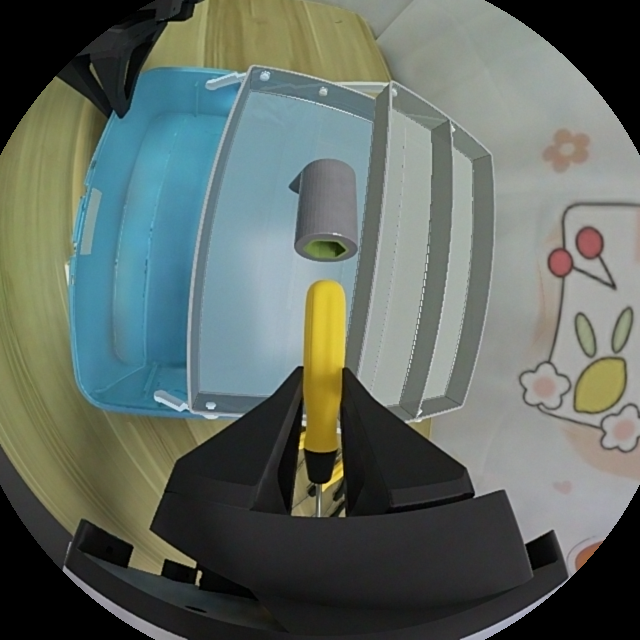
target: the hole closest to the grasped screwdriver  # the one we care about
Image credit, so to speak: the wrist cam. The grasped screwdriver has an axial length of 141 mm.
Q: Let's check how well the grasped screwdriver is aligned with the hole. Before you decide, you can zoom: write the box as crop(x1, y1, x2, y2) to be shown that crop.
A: crop(230, 210, 450, 430)
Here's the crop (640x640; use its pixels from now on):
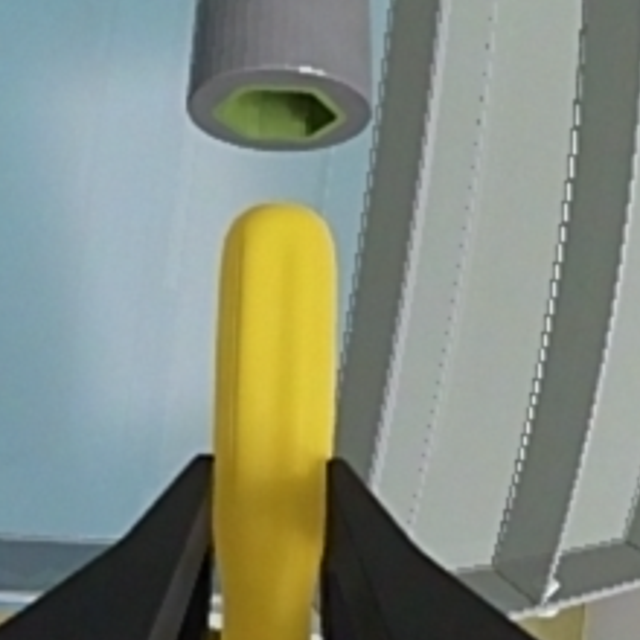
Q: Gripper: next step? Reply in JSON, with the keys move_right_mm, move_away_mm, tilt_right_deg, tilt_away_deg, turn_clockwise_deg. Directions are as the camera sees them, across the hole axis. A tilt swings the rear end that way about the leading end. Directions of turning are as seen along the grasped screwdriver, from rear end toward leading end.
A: {"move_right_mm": -0.5, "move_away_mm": 1.7, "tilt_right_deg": 0, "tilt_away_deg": -2, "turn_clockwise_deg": 0}
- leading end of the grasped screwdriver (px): [279, 208]
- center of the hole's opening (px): [279, 115]
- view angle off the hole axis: 63°
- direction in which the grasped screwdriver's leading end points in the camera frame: [0.03, -0.99, 0.15]
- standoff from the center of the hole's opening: 18 mm
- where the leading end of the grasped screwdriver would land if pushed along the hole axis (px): [282, 111]
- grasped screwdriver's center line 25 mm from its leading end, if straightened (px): [273, 362]
